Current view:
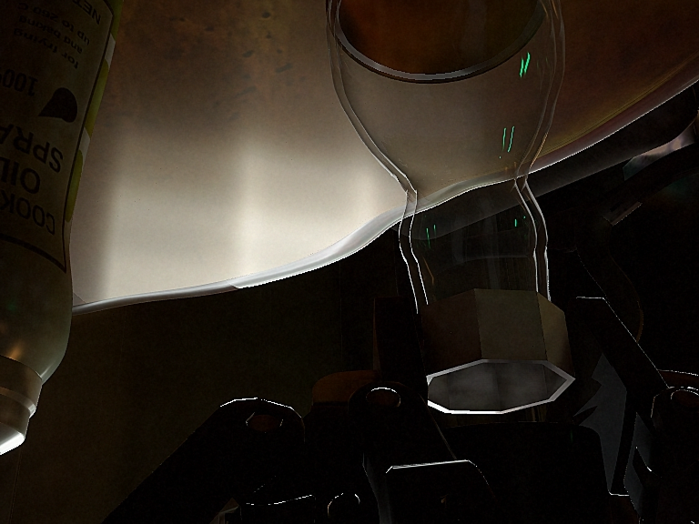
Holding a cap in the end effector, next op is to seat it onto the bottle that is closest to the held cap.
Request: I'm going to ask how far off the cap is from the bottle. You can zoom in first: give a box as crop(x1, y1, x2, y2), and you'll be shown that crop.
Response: crop(350, 184, 690, 524)
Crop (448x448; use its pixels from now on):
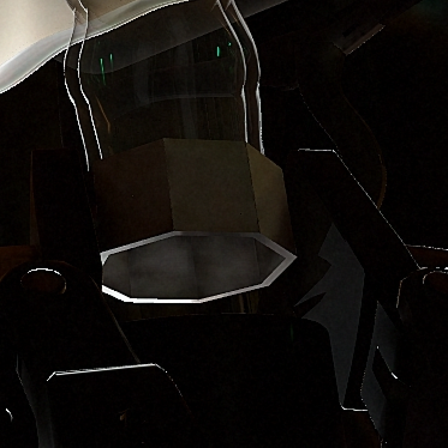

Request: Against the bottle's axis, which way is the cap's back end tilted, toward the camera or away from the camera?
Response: away

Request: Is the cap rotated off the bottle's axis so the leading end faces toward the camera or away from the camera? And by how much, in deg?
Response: 7 deg toward

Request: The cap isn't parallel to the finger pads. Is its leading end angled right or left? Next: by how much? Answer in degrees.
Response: 1 deg left

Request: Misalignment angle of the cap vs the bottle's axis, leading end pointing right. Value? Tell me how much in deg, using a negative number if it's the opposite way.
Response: 2

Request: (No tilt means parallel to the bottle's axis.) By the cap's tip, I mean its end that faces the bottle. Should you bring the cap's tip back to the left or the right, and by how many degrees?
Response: The left, 2°
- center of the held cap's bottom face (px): (198, 335)
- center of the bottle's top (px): (188, 269)
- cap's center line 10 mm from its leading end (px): (204, 409)
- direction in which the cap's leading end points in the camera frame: [-0.02, -0.93, 0.37]
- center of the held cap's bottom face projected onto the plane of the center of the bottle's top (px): (190, 271)
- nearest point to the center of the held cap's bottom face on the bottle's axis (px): (196, 333)
